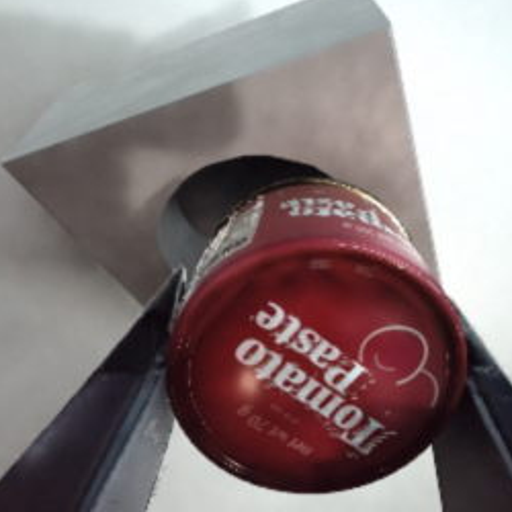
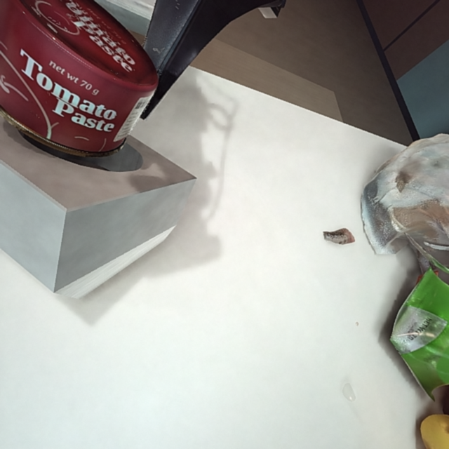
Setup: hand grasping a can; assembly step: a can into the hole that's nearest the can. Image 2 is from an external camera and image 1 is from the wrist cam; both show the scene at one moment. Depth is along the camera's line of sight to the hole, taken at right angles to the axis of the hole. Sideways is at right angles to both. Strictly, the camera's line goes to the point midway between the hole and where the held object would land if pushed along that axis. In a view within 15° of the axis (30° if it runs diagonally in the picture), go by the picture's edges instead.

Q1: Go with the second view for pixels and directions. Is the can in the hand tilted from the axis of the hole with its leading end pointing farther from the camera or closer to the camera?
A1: Farther
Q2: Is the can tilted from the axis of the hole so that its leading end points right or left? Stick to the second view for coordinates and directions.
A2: Left
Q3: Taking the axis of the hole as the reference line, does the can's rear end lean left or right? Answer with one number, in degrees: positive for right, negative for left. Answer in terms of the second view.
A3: 10.1
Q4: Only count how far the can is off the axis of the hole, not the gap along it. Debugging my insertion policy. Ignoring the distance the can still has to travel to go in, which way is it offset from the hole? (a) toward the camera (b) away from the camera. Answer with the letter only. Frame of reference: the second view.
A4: a
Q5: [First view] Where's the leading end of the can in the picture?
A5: [310, 281]
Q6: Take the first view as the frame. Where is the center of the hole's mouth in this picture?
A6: [265, 243]
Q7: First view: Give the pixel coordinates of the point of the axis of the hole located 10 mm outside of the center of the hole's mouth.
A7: [265, 270]
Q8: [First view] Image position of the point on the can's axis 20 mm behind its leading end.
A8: [314, 323]
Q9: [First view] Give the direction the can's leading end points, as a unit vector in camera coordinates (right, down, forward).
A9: [-0.05, -0.30, 0.95]
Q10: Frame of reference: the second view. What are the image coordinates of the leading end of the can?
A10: [65, 110]
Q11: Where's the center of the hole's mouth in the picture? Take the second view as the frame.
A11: [88, 143]
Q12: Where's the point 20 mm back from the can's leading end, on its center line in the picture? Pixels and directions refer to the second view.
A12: [80, 73]
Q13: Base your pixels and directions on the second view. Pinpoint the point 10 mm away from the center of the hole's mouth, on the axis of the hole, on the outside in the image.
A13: [91, 125]
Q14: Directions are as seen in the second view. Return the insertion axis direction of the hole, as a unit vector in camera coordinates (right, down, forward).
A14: [-0.44, 0.78, 0.45]
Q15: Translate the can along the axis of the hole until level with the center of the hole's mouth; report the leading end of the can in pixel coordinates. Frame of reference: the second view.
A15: [62, 138]
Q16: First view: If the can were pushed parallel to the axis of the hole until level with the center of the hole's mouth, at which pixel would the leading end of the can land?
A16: [307, 243]
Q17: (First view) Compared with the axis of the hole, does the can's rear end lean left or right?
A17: Left
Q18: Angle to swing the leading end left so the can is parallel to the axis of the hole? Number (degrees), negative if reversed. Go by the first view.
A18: 2.1
